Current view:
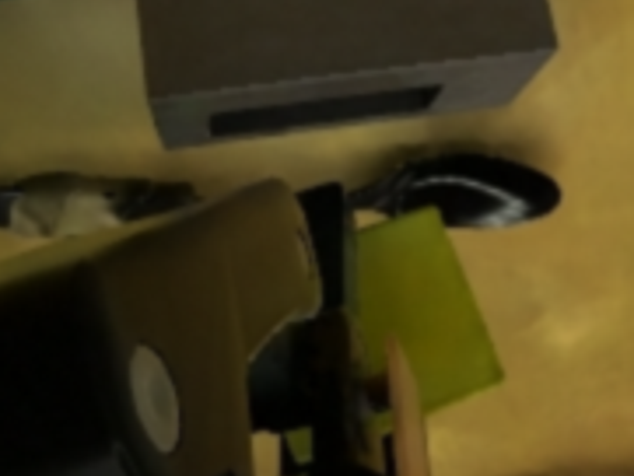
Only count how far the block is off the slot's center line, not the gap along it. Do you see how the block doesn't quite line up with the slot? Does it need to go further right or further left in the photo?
It needs to go further right.
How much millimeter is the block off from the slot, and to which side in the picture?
2 mm to the left
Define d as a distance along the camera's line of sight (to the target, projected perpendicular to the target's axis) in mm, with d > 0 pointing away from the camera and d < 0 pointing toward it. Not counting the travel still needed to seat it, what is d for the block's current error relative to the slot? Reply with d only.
3
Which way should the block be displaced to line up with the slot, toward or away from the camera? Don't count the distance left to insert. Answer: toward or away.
toward
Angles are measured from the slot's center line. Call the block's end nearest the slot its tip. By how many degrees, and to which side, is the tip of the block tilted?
12° to the left
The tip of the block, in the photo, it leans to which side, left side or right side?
left
